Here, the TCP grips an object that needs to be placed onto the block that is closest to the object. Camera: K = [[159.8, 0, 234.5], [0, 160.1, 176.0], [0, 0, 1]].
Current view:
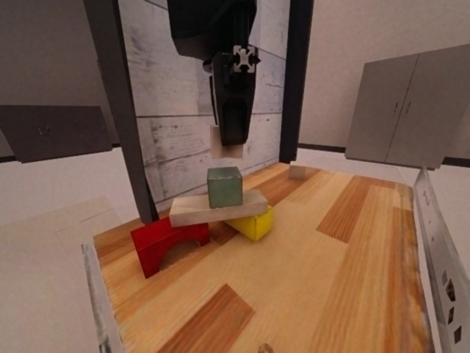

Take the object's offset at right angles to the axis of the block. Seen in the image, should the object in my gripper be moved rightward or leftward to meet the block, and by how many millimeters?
Leftward, 2.6 mm
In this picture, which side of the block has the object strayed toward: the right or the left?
It has strayed toward the right.
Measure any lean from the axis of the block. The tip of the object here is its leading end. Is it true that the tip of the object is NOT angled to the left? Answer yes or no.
no
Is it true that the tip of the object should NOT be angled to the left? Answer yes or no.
yes
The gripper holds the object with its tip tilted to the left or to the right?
The tip is tilted to the left.
